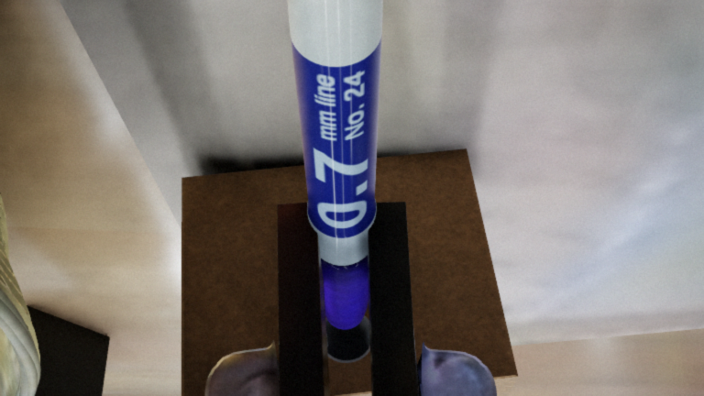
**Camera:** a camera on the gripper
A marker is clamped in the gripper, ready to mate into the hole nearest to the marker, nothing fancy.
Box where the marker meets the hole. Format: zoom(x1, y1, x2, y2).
zoom(210, 176, 430, 396)
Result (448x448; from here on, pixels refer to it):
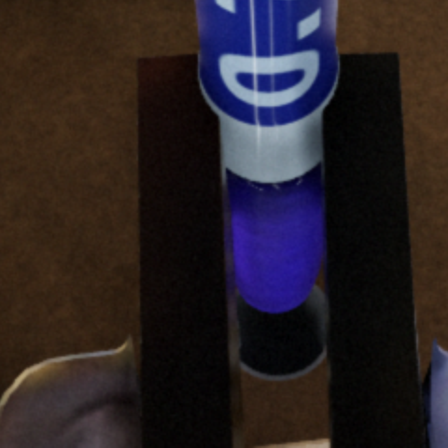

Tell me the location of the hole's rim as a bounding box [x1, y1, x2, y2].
[226, 277, 330, 375]

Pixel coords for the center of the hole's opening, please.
(278, 325)

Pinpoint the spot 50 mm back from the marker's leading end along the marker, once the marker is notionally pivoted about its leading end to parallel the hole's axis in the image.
(261, 53)

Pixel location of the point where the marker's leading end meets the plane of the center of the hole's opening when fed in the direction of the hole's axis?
(278, 327)

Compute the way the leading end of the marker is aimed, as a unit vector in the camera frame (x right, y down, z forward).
[0.00, 0.45, 0.90]

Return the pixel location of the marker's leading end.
(275, 273)

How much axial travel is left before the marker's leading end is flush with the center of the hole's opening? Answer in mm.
17.0 mm

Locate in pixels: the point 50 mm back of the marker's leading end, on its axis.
(269, 93)

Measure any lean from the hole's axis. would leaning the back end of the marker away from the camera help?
yes
